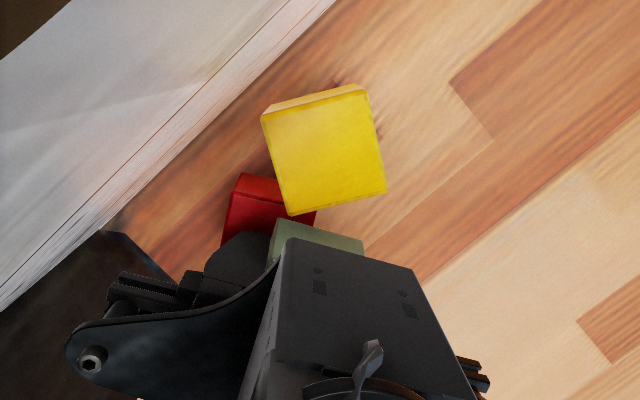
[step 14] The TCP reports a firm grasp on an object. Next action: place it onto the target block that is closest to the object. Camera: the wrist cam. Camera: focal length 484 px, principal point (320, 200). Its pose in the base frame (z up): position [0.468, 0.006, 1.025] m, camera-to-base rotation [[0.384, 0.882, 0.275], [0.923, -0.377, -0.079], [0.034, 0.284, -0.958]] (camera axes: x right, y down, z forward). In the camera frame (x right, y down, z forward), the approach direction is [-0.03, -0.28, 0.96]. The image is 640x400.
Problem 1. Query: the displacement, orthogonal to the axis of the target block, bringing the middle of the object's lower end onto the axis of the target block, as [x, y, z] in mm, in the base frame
[-11.4, -11.0, 0.0]
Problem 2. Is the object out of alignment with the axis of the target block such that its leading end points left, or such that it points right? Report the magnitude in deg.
1° right
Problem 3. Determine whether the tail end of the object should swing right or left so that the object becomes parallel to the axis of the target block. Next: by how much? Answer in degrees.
1° right
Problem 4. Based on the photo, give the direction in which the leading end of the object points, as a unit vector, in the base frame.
[-0.06, 0.06, -1.00]
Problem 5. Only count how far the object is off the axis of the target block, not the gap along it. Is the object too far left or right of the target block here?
right
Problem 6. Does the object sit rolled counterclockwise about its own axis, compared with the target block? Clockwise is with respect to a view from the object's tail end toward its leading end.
no
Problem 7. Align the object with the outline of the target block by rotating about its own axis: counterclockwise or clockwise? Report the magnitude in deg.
4° counterclockwise
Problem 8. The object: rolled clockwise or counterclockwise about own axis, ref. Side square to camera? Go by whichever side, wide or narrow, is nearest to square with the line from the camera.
clockwise
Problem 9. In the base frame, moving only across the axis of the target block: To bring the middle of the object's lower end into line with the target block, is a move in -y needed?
yes
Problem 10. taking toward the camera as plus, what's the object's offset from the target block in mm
-4.9 mm
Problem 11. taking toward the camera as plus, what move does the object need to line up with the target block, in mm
+4.9 mm
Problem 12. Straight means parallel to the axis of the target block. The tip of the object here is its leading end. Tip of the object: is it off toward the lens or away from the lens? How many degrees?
Toward the lens, 5°
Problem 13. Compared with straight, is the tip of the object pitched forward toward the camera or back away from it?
The tip is pitched forward toward the camera.
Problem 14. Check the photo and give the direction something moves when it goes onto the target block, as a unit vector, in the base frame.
[0.00, 0.00, -1.00]
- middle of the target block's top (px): (265, 240)
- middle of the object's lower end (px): (308, 266)
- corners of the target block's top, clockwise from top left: (230, 190), (317, 209), (298, 286), (215, 269)
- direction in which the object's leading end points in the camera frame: [-0.01, -0.36, 0.93]
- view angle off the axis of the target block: 22°
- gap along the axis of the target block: 0.0082 m
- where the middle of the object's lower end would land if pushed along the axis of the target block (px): (307, 256)
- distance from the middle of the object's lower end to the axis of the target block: 0.0158 m
